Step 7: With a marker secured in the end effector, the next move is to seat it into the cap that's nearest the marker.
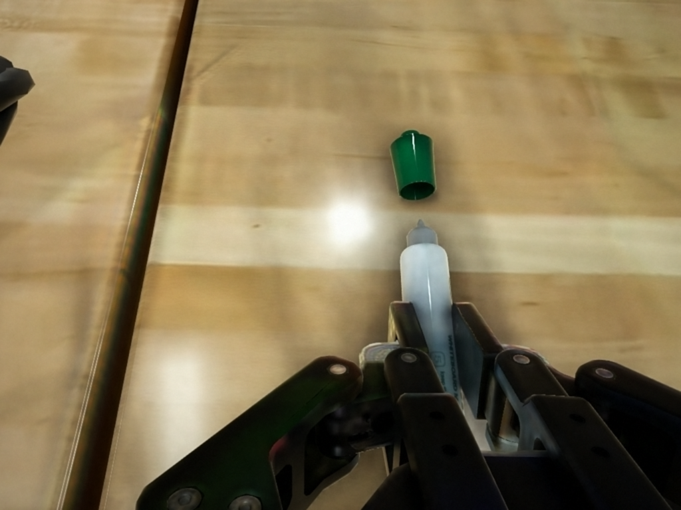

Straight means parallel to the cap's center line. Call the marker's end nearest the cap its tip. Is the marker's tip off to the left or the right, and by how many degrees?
The right, 2°
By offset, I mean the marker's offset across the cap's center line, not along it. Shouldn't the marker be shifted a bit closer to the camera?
Yes
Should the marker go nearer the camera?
Yes
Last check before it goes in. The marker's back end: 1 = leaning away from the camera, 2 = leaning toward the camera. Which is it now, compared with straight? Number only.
2
